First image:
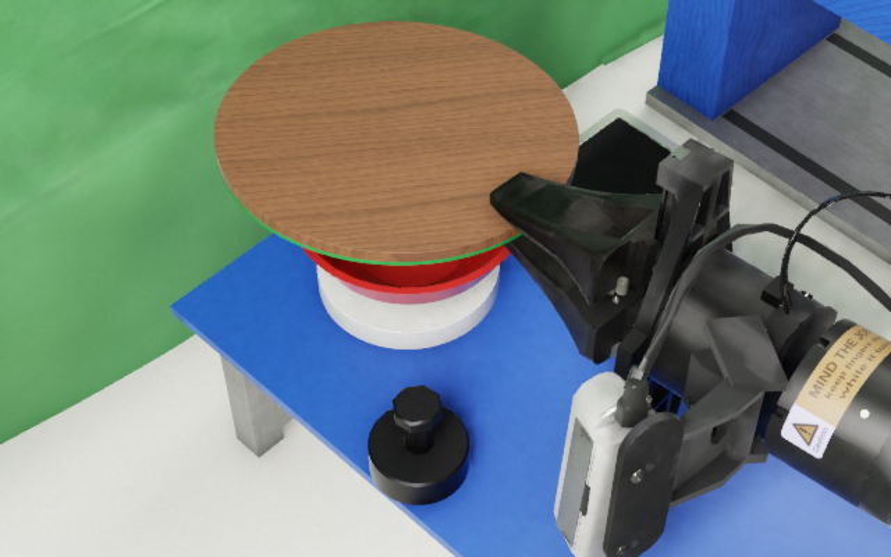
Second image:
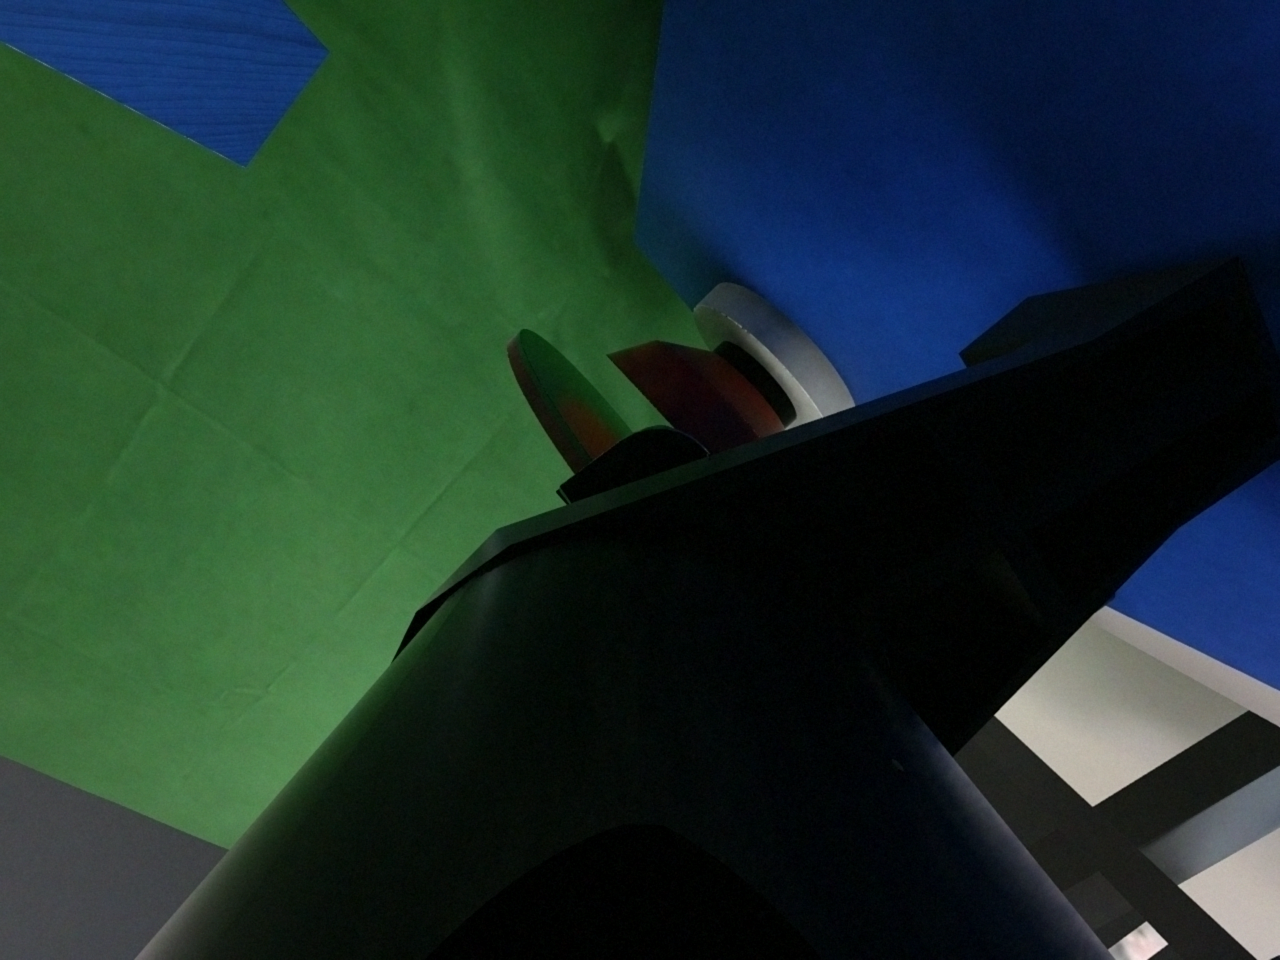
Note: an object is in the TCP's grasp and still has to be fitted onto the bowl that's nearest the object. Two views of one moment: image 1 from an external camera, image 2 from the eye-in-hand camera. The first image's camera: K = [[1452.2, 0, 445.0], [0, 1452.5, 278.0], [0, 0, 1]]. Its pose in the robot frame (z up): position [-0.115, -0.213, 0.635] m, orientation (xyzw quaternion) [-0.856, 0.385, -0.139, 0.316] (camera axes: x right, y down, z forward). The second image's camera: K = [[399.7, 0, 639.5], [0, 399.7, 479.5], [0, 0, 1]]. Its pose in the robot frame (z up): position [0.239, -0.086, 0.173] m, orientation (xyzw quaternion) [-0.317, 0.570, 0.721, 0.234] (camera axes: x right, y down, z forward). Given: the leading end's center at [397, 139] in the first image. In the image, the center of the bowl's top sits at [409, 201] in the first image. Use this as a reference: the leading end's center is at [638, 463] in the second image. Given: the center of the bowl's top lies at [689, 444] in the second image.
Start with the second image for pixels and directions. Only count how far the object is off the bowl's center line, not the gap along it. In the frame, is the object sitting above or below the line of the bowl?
Above

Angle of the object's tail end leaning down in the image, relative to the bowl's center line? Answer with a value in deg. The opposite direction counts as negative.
-5

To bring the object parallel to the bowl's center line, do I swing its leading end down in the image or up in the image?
up

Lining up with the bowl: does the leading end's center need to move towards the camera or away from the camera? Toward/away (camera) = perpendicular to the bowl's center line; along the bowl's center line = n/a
towards

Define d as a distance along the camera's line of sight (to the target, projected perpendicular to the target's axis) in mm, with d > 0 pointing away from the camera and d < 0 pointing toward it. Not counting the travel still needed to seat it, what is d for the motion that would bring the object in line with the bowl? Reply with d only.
-12

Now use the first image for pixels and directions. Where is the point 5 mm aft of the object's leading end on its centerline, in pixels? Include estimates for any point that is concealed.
[397, 130]

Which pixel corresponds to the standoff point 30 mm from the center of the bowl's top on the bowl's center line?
[408, 152]

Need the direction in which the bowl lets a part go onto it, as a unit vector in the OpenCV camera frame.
[0.00, 0.65, 0.76]

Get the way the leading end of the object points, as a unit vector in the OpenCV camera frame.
[-0.04, 0.71, 0.71]

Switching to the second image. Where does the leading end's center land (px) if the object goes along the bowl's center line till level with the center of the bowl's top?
[675, 429]

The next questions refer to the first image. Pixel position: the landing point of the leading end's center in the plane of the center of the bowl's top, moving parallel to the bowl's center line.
[398, 178]

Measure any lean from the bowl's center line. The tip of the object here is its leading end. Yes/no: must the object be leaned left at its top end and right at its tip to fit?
yes

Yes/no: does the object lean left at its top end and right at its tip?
no
